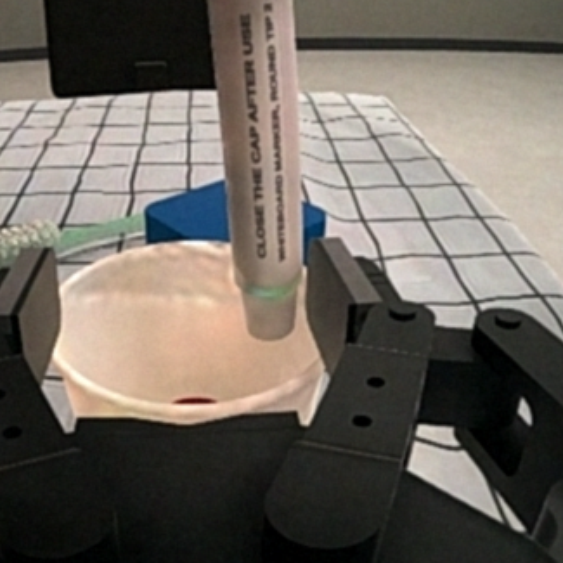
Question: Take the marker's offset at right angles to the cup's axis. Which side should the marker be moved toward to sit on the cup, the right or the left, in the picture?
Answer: left
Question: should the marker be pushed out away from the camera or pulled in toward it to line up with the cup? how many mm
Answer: pushed out away from the camera, 13.0 mm
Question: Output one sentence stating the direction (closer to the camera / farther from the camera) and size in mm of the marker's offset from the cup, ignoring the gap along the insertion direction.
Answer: The marker is 13.0 mm closer to the camera.
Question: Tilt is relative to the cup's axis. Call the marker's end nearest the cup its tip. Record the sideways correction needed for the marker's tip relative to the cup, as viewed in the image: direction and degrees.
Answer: Left, 4°
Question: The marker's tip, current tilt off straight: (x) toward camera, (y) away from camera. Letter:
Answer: y
